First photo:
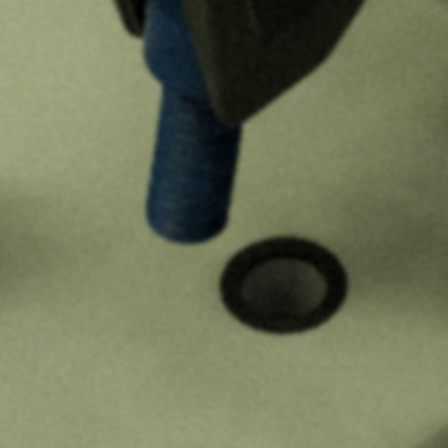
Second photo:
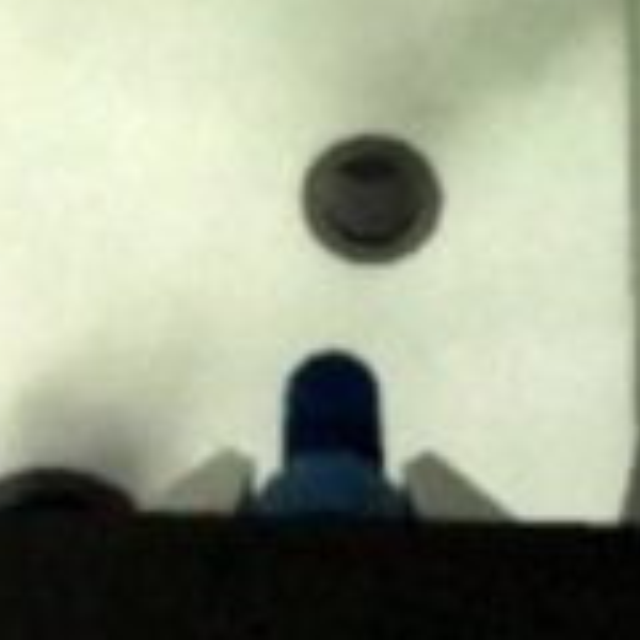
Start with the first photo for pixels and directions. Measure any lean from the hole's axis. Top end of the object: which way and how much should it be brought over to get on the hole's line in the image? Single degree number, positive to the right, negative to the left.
-8°
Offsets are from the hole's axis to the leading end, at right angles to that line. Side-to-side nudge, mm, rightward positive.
9.4 mm
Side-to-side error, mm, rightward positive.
-9.4 mm
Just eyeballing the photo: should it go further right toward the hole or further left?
It should go further right.
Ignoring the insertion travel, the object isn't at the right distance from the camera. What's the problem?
It's too close to the camera.
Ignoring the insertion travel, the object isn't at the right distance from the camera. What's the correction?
Move it farther from the camera.
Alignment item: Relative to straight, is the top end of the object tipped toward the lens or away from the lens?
The top end is tipped 7° away from the lens.
